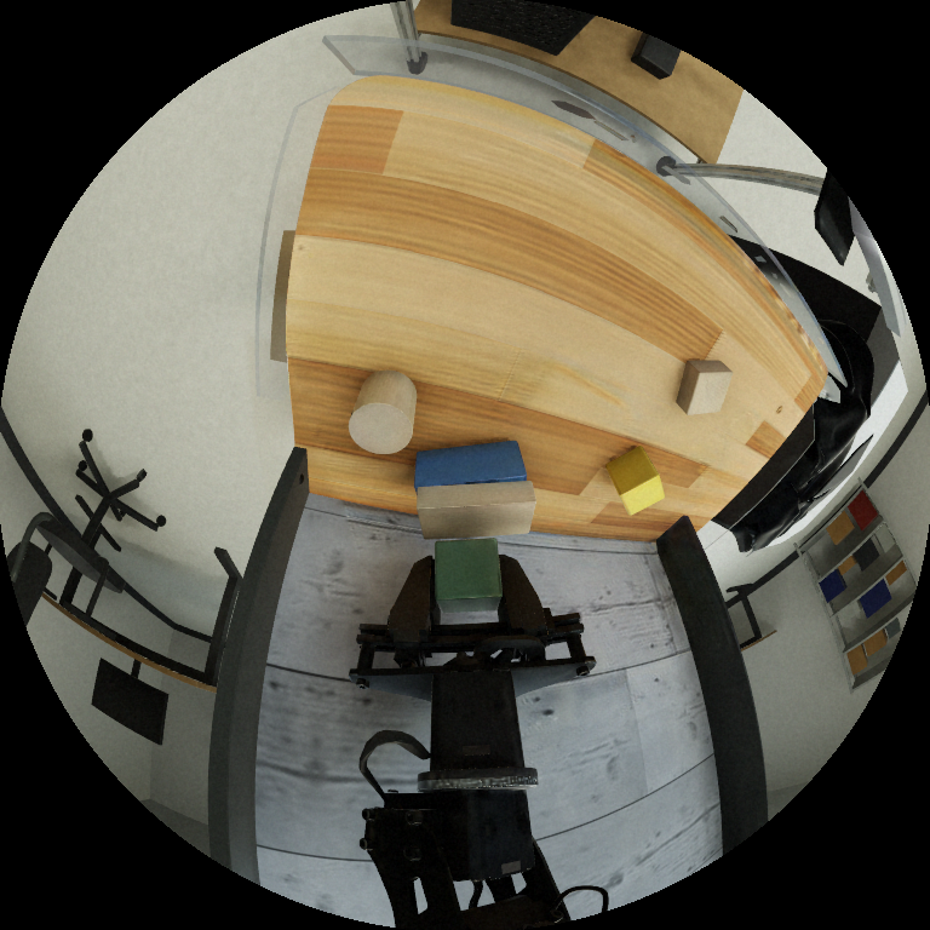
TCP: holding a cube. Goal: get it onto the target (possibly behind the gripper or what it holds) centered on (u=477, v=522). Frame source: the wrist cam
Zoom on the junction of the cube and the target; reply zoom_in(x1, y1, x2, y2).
zoom_in(330, 380, 580, 630)
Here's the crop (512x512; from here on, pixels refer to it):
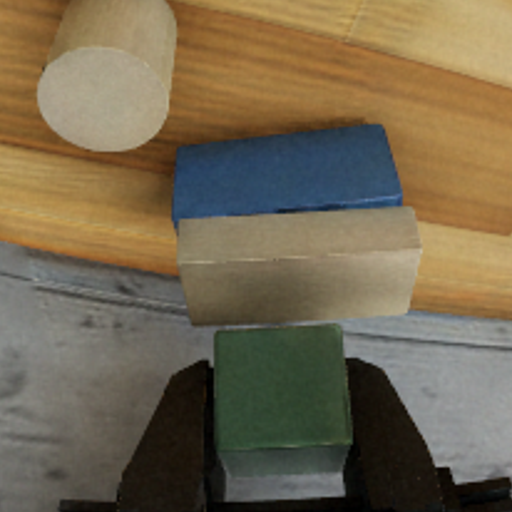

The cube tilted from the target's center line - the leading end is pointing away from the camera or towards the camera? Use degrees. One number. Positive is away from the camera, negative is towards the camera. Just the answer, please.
-6

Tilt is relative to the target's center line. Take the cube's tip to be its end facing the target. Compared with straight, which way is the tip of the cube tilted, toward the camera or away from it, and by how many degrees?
Toward the camera, 6°

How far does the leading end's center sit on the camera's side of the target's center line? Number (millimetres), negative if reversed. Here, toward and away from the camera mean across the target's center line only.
-6.9

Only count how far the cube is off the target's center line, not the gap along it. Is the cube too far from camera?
Yes

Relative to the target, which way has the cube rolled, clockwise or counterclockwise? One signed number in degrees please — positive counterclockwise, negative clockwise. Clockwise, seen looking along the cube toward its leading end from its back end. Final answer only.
0

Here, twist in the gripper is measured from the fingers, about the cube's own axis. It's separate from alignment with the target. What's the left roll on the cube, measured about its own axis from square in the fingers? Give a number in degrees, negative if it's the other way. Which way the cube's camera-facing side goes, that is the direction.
0

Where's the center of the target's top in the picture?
[300, 292]

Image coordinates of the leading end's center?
[278, 349]

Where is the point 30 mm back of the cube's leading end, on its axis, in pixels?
[285, 462]

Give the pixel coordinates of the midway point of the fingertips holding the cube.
[281, 392]

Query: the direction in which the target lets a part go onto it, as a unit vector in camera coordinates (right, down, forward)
[-0.05, -0.70, 0.71]

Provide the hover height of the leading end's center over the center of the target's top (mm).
12.4 mm

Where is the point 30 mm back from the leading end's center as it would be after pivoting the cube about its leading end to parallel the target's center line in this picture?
[285, 458]

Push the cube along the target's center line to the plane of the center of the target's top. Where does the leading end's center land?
[276, 309]

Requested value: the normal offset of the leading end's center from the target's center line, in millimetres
9.7 mm
